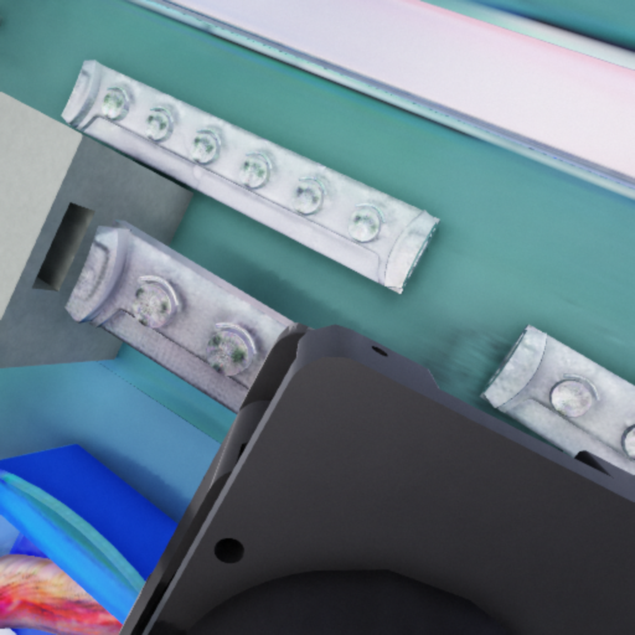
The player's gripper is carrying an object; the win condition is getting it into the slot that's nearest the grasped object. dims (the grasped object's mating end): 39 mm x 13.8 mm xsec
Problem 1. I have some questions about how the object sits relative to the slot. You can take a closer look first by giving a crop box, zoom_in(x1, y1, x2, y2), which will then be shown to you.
zoom_in(0, 120, 370, 490)
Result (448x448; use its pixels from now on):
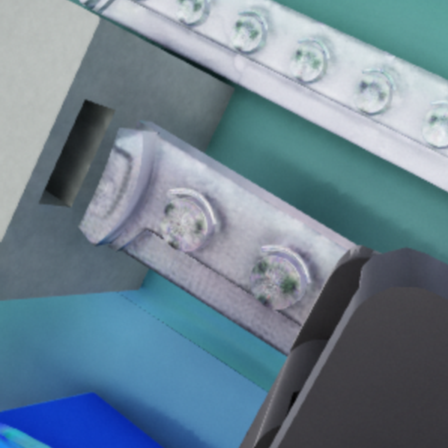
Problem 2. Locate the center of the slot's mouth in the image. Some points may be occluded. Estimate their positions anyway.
(77, 155)
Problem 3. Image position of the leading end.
(113, 177)
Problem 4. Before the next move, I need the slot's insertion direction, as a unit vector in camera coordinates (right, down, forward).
[-0.84, -0.47, 0.26]
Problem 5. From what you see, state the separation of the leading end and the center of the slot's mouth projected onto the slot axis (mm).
33.3 mm
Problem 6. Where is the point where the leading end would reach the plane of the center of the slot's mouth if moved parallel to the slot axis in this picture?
(38, 131)
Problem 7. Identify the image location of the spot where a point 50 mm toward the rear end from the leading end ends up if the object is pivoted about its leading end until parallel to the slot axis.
(240, 255)
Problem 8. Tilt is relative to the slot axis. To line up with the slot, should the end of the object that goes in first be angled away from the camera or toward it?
away
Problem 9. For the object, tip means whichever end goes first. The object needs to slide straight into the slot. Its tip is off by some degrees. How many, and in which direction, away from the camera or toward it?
8 degrees, toward the camera.
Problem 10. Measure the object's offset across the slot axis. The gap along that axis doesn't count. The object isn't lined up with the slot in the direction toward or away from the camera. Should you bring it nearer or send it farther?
Farther
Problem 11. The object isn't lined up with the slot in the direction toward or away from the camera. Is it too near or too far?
Too near
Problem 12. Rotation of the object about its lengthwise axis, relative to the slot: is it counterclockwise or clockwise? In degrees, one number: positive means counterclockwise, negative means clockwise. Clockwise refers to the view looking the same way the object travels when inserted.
7
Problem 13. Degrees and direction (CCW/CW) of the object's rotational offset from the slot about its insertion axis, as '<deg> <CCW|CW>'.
7 CCW
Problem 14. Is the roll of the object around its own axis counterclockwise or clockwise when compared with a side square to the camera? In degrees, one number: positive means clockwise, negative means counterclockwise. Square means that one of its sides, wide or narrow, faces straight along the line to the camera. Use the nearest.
-22
